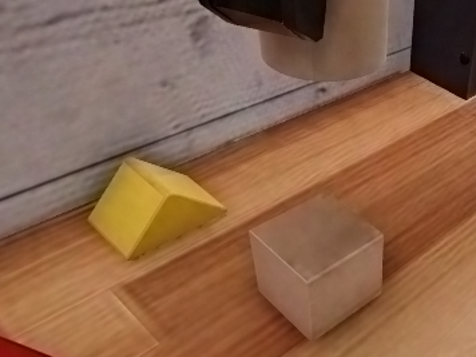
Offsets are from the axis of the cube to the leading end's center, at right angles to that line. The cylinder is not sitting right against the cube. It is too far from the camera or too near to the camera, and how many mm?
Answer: Too near to the camera, by 3.8 mm.
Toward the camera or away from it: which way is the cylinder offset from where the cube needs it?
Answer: Toward
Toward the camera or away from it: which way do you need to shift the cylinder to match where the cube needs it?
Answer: Away
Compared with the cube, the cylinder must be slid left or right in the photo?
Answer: Left
